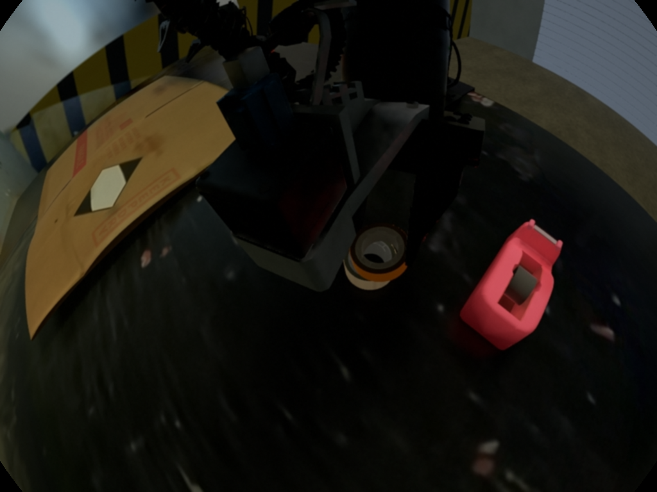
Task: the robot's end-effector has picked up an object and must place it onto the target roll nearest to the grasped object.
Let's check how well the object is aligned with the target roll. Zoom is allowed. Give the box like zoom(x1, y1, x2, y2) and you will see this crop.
zoom(320, 190, 450, 320)
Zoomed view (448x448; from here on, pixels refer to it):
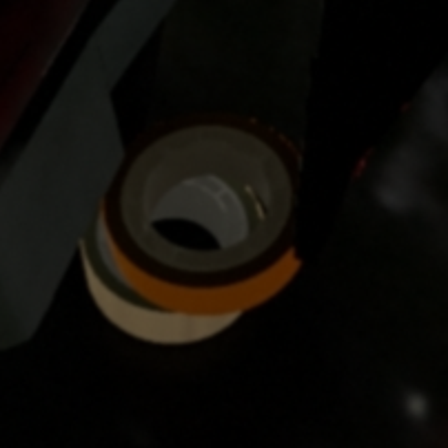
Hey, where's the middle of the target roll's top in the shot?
(172, 229)
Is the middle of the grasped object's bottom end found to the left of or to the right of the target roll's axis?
Right
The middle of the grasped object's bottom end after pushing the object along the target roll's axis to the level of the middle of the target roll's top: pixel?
(207, 253)
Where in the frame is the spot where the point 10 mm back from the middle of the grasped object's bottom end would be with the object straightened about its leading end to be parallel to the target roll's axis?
(210, 202)
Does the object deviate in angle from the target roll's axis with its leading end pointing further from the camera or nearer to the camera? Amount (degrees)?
2 deg nearer
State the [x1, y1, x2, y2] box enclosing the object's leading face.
[110, 143, 309, 317]
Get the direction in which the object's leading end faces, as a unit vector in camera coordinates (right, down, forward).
[0.22, 0.53, 0.82]
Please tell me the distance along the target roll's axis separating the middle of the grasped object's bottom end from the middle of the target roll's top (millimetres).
12.9
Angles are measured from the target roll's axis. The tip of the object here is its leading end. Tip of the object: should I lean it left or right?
Left.
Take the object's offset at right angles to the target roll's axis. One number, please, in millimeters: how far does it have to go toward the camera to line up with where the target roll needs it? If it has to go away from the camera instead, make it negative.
-5.8 mm
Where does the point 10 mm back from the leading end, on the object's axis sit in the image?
(206, 200)
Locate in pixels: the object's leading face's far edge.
(209, 143)
